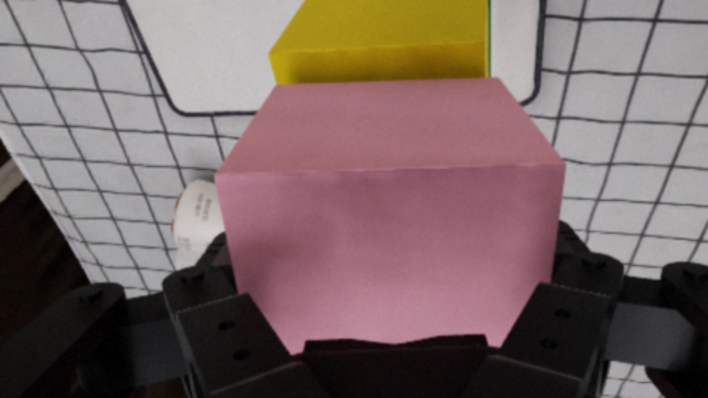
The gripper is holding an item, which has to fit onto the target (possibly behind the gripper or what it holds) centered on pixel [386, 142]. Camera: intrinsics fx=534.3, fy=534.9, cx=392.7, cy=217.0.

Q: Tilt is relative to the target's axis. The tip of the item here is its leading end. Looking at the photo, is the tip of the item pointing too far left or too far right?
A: It's pointing too far left.
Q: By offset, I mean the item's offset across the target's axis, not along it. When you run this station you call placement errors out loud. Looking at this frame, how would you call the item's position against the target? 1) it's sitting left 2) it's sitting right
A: 2
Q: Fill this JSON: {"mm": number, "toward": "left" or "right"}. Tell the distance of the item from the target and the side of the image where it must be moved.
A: {"mm": 4.9, "toward": "left"}
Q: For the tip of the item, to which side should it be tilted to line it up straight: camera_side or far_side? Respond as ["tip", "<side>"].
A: ["tip", "camera_side"]
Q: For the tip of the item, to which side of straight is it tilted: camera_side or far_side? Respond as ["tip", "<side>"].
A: ["tip", "far_side"]
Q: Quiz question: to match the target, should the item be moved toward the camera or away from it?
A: Toward it
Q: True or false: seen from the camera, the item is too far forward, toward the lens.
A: False
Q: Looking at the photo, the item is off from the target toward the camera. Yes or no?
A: No
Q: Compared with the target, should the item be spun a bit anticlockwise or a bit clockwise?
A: anticlockwise
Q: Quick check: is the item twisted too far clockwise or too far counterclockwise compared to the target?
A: clockwise
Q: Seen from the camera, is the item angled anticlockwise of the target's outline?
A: No
